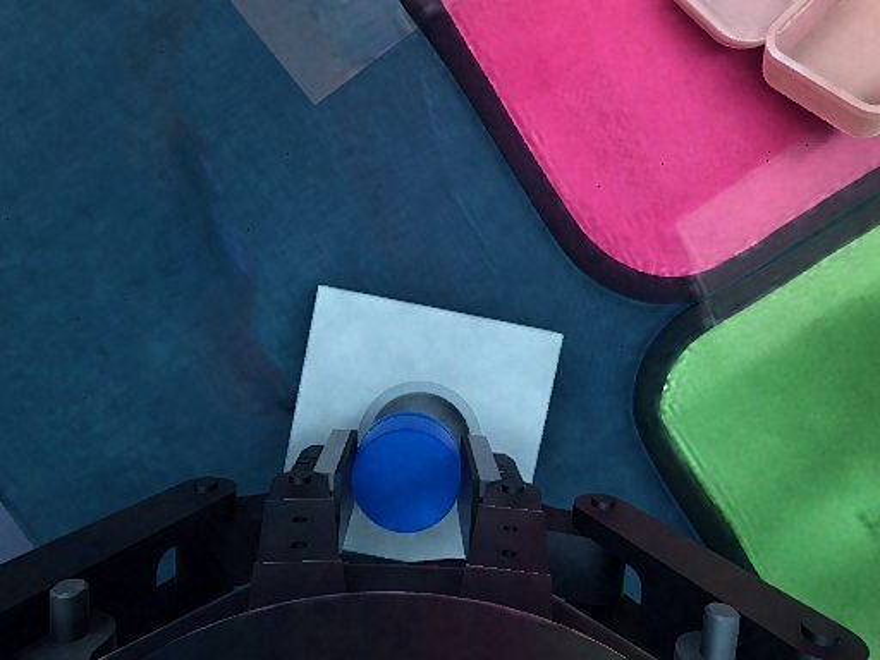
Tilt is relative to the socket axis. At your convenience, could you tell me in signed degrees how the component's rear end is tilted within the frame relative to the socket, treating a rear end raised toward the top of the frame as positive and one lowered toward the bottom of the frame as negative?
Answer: -4.7°

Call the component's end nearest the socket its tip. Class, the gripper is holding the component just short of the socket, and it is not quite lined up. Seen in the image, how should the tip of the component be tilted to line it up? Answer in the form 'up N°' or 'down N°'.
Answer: down 4.7°

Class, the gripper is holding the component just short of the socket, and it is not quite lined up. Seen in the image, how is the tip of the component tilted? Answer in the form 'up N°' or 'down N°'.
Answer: up 4.7°

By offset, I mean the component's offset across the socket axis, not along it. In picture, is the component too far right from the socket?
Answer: No

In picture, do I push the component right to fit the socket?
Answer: Yes
